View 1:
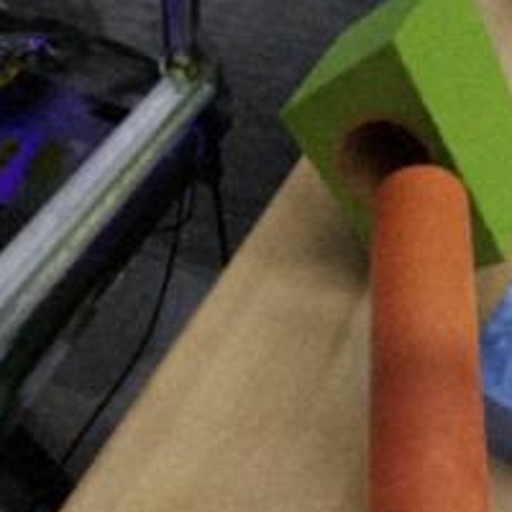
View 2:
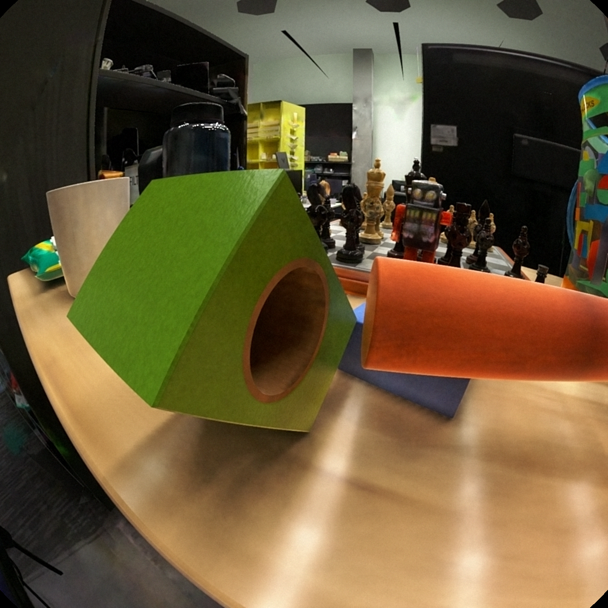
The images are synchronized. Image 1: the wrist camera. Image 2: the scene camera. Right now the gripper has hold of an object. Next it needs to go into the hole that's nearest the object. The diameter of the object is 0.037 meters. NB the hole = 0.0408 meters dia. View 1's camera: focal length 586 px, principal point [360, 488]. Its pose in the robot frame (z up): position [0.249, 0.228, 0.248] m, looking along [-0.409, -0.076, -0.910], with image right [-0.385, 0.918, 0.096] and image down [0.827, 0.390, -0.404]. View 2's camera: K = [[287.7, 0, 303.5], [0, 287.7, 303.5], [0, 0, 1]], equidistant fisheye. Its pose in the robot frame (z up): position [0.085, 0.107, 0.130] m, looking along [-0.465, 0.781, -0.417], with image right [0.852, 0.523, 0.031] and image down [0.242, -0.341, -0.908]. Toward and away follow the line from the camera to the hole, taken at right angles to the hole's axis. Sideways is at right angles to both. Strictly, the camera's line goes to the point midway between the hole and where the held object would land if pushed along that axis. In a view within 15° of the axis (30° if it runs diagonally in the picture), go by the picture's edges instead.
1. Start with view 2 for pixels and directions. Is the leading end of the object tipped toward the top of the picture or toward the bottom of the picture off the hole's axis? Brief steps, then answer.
Leading end at [368, 312]
50 mm back along its center line: [501, 328]
If it were straight, that would be at [516, 353]
The difference has a component of 25.3 px toward the top of the picture
At about 3.03 px/mm, that's 25.3 / 3.03 = 8.3 mm
Its rear end leans asin(8.3 / 50) = 10° that way, so its leading end points toward the bottom of the picture
Final answer: Down
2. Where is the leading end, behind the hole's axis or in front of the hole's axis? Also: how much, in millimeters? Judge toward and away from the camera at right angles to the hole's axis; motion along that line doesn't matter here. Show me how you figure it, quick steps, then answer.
View 2: leading end at [368, 312], hole at [294, 333]
View 1: leading end at [419, 207], hole at [387, 172]
Let g be the gap along the axis, d the offset away from view 2's camera, and s the offset downward in view 2
s ≈ -13.1 mm
In view 2 it looks 20.8 mm out along the axis: 0.88 g + 0.47 d + 0.04 s = 20.8
In view 1 it looks 16.8 mm across the axis (right is positive): 0.98 d - 0.19 s = 16.8
Solving: g = 16.4 mm, d = 14.6 mm
Final answer: 14.6 mm behind
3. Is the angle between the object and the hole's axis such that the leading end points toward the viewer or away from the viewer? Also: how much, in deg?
20° toward
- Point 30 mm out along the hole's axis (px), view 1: [358, 220]
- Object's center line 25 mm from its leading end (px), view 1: [420, 258]
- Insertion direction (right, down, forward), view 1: [0.39, -0.83, 0.41]
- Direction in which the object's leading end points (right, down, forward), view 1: [0.02, -0.92, 0.39]
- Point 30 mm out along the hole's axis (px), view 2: [388, 364]
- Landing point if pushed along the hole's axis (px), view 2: [324, 300]
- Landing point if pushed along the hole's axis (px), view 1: [433, 180]
